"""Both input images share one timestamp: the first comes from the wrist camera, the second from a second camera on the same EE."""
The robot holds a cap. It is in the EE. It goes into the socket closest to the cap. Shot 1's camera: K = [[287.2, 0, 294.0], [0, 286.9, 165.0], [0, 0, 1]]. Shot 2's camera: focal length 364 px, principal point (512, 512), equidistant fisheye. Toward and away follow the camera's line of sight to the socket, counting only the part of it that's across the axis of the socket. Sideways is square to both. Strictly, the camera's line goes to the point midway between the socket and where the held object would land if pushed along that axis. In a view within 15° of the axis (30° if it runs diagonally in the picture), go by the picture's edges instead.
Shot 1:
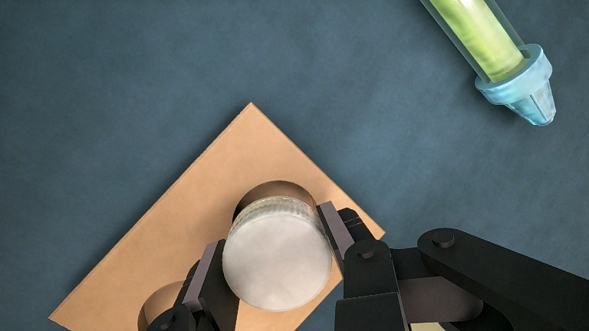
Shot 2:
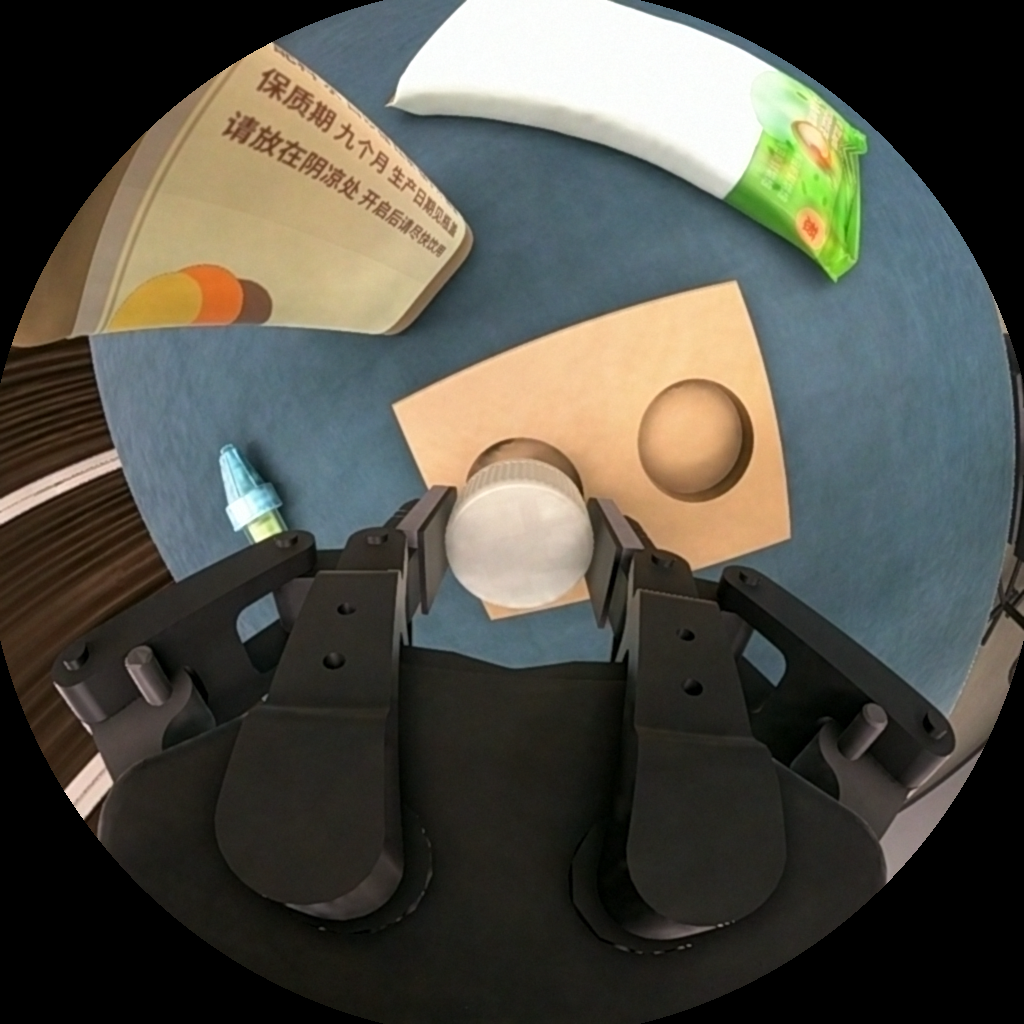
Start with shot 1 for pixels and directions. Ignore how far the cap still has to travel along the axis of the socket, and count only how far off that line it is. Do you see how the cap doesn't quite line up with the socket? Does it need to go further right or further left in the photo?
It needs to go further right.
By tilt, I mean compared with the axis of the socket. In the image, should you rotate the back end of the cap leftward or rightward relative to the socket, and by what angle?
Rightward, 9°
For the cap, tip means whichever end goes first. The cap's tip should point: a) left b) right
a
